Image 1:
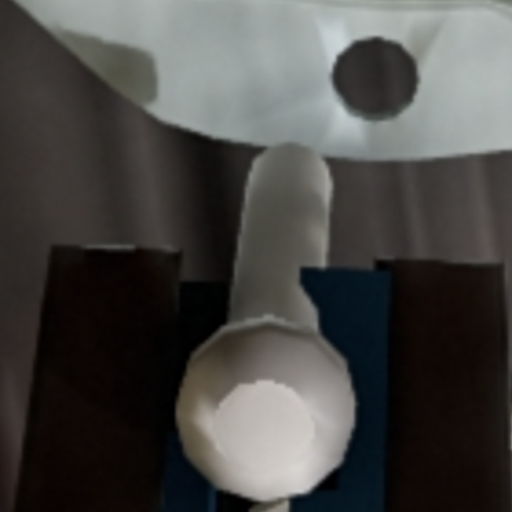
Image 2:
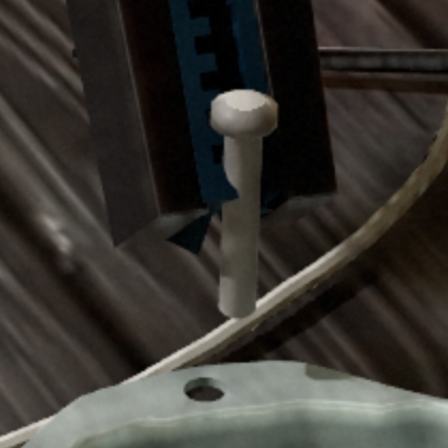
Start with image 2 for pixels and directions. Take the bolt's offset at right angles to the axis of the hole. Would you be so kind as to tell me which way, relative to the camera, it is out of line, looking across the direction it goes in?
Away from the camera

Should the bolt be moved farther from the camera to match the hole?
No

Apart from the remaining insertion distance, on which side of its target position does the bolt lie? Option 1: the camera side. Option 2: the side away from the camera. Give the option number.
2

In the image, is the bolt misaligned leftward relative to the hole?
No
